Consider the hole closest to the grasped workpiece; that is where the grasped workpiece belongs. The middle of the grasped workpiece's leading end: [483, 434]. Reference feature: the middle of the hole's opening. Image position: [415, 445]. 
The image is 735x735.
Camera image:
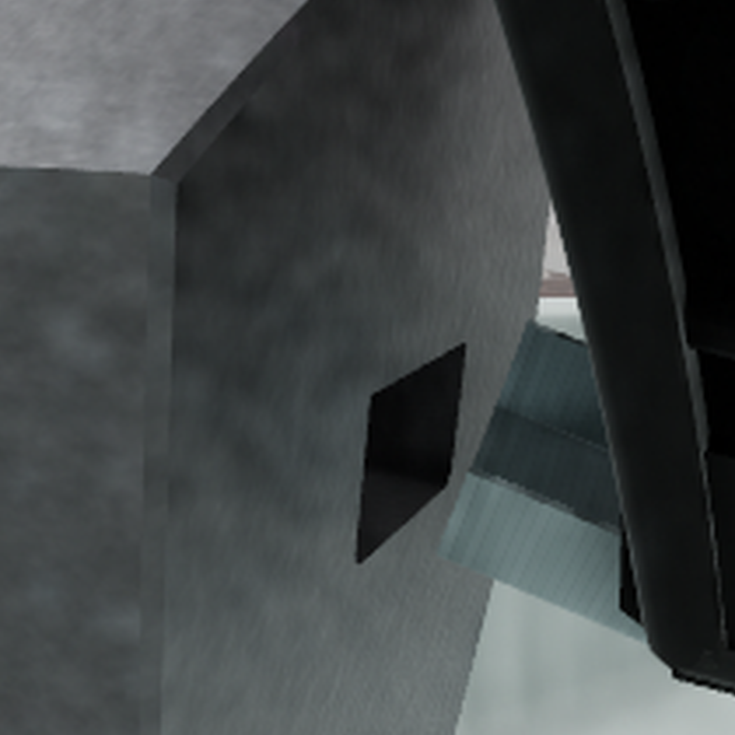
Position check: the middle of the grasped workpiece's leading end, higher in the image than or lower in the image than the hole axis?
Higher
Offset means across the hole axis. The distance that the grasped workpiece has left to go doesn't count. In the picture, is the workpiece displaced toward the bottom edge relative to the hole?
No
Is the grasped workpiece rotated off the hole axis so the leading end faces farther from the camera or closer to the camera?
Closer
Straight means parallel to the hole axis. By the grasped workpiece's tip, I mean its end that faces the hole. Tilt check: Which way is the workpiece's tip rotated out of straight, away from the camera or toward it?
The tip is rotated 13° toward the camera.
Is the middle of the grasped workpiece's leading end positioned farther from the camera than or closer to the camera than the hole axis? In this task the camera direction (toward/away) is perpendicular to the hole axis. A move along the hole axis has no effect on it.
Closer
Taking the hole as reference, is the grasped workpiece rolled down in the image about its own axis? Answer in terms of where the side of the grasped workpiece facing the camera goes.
Yes
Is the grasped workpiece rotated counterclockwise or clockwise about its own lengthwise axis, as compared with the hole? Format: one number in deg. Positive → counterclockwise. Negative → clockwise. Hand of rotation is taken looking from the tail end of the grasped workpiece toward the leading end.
22
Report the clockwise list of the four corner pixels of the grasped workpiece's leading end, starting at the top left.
[528, 319], [496, 404], [432, 562], [467, 472]
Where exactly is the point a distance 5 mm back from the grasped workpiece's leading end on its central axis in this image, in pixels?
[578, 473]
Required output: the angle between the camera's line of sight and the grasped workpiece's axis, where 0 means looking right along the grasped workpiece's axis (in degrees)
90°
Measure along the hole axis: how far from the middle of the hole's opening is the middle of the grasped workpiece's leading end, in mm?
4 mm
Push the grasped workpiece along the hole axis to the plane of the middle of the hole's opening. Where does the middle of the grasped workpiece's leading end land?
[401, 417]
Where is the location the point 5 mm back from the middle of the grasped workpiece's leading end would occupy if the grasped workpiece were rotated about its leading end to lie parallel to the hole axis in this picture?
[582, 456]
